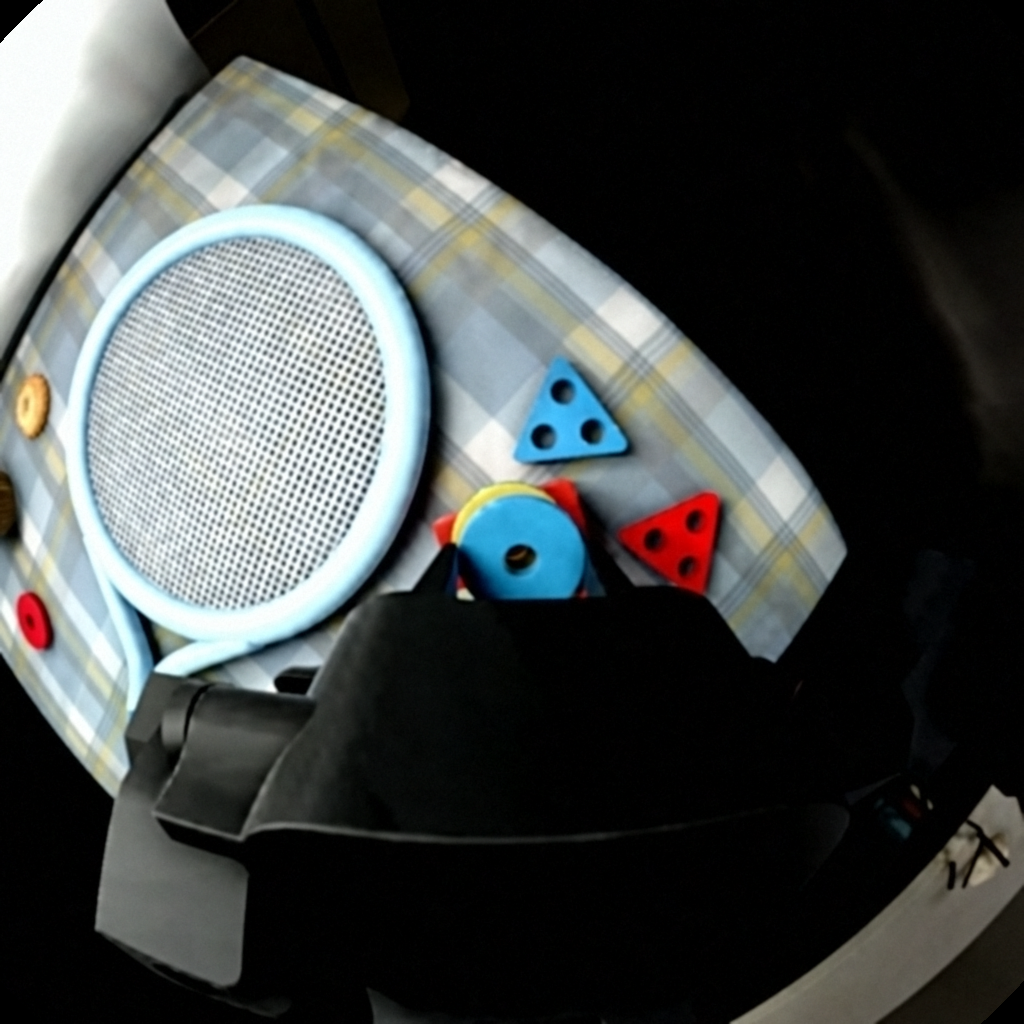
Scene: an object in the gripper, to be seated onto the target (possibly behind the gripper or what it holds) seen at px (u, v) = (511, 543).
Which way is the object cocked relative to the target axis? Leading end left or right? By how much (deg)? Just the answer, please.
0.3° left
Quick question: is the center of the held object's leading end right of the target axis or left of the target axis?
right
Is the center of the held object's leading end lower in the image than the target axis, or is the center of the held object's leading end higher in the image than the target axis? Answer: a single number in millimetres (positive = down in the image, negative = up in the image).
2.5
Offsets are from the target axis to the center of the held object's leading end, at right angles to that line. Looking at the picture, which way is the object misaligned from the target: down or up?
Down
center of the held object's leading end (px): [520, 553]
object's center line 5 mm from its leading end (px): [521, 558]
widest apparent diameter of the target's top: 119 px
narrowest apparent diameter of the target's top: 116 px
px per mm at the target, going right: 2.7
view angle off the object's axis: 20.1°
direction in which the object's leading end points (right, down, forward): [-0.01, -0.26, 0.97]
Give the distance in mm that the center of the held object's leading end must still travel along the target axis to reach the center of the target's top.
Can't tell exactly when looking along the axis: probably 0 to 9 mm. A side view would settle it.
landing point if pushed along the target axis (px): [520, 550]
